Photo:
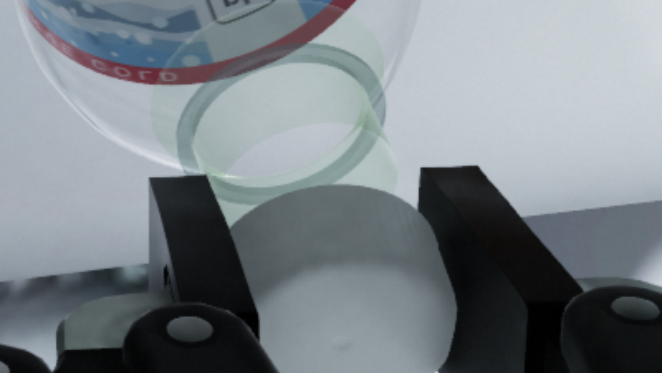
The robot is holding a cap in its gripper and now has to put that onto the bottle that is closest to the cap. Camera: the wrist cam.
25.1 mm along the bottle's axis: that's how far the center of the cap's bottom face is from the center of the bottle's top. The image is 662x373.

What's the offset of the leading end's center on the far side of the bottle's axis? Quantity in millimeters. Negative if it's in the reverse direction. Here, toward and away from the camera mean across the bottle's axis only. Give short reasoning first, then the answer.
Leading end at (321,272), bottle at (282,132)
Gap along the axis ≈ 25.1 mm
Pushed straight on, it lands at (267,126)
Its miss has a component of 10.8 px toward the camera
Scale that way ≈ 5.22 px/mm
Offset = 10.8 / 5.22 = 2.1 mm
=> -2.1

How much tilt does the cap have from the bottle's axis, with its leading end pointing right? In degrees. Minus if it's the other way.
+4

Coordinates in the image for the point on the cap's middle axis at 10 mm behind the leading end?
(338,336)

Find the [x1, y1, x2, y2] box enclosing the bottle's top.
[177, 51, 387, 205]

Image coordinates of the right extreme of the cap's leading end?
(436,238)

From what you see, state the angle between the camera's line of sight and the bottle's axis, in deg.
47 degrees

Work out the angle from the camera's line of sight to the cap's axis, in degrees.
47 degrees

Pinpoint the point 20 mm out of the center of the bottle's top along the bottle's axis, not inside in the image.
(326,246)

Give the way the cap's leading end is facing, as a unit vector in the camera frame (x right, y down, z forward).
[-0.05, -0.59, 0.81]

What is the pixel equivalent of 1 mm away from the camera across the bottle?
5.2
